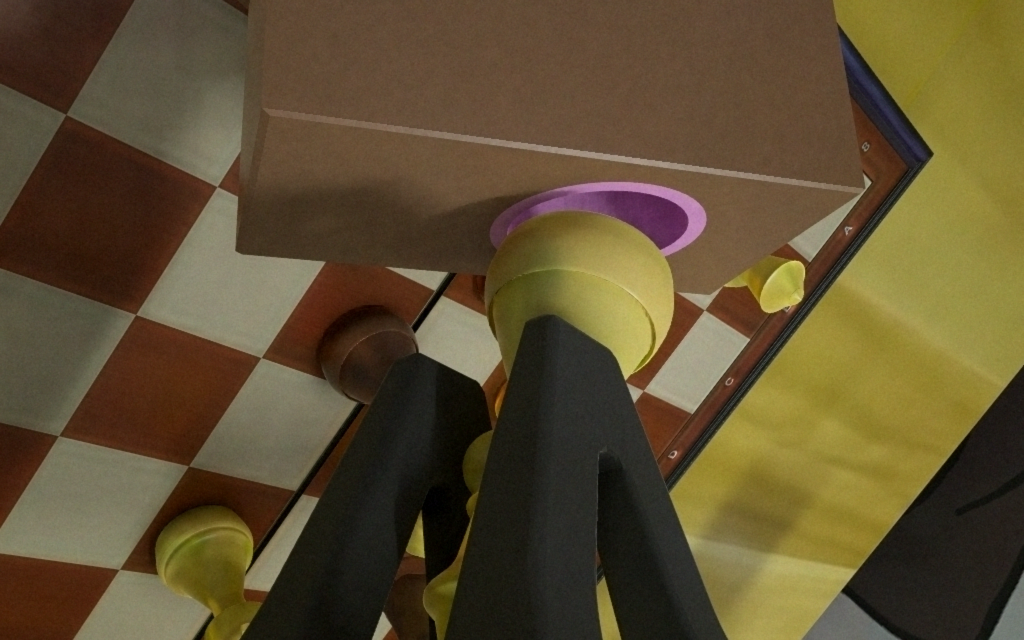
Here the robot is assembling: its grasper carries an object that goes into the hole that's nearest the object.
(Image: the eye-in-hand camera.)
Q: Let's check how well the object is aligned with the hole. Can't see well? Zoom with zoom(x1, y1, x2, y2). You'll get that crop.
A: zoom(350, 0, 810, 460)
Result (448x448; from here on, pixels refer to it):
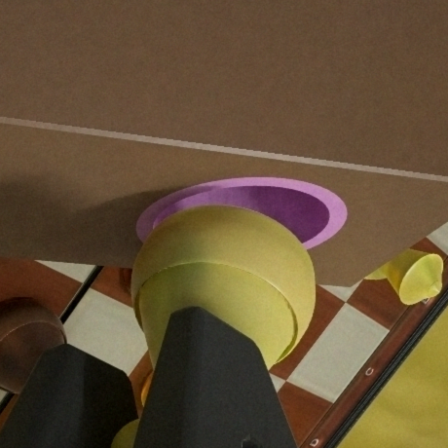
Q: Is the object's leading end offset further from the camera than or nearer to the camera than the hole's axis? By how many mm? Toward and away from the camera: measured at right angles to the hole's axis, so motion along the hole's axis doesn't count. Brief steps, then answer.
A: Leading end at (228, 266), hole at (240, 225)
Gap along the axis ≈ 8.3 mm
Pushed straight in, it lands at (224, 213)
Its miss has a component of 12.7 px nearer to the camera
Scale that way ≈ 2.75 px/mm
Offset = 12.7 / 2.75 = 4.6 mm
Answer: Nearer, 4.6 mm
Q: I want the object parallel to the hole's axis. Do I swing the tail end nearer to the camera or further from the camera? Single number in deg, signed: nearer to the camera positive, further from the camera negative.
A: -24
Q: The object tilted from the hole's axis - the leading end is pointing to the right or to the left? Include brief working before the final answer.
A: Leading end at (228, 266)
10 mm back along its center line: (215, 318)
If it were straight, that would be at (232, 332)
The difference has a component of 15.5 px to the left
At about 7.23 px/mm, that's 15.5 / 7.23 = 2.1 mm
Its tail end leans asin(2.1 / 10) = 12° that way, so its leading end points to the right
Answer: Right
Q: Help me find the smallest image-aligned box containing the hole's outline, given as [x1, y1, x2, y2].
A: [153, 185, 329, 258]
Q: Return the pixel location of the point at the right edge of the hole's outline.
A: (329, 218)
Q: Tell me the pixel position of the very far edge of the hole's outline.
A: (242, 257)
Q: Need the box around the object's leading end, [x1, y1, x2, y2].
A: [143, 200, 315, 324]
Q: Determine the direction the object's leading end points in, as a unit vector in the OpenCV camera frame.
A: [0.22, -0.74, 0.64]
